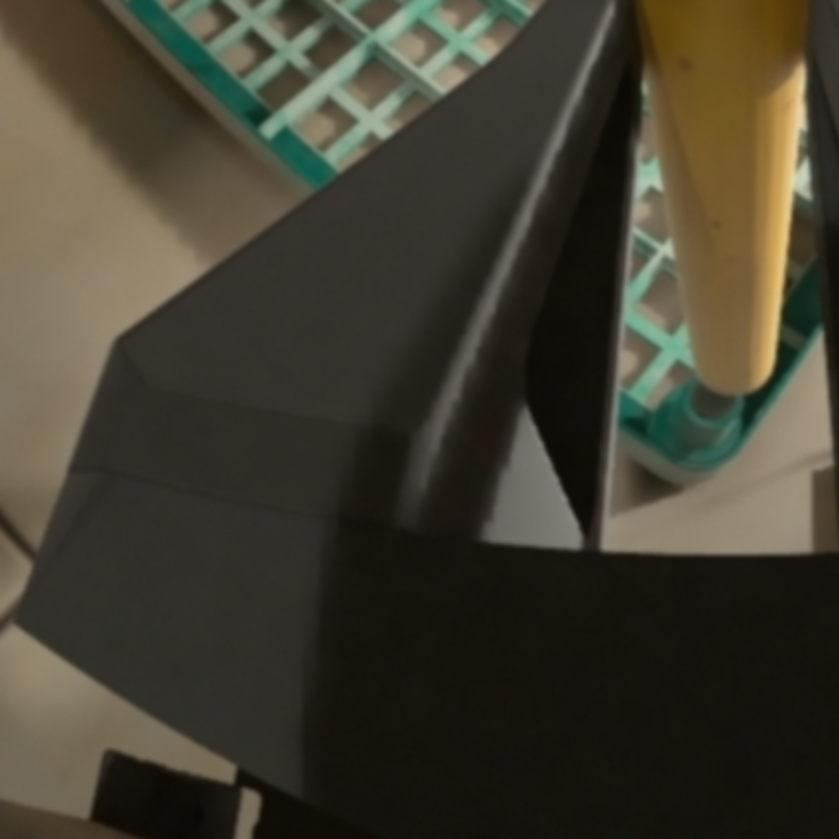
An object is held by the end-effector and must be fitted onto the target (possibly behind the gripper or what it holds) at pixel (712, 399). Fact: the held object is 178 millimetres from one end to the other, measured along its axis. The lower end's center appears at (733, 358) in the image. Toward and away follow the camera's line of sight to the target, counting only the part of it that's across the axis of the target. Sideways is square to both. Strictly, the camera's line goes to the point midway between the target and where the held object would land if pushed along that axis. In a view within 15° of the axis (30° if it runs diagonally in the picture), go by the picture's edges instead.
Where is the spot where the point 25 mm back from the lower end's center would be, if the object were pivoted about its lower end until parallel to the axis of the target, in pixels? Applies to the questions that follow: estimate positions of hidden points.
(754, 322)
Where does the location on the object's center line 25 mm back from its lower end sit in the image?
(732, 331)
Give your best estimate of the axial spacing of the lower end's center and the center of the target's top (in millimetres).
11.5
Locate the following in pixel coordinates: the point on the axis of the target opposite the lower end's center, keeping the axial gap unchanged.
(720, 385)
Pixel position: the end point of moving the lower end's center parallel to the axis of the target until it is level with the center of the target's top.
(724, 372)
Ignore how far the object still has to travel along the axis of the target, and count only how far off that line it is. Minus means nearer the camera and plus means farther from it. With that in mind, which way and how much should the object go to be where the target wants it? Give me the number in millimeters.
-8.0 mm
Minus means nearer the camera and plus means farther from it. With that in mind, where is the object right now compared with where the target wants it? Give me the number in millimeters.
+8.0 mm
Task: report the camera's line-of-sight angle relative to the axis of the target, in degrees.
19.8
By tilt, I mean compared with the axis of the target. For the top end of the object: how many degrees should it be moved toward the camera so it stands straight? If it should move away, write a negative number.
-10.3°
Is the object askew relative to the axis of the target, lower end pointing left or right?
Right
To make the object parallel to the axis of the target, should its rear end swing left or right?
Right
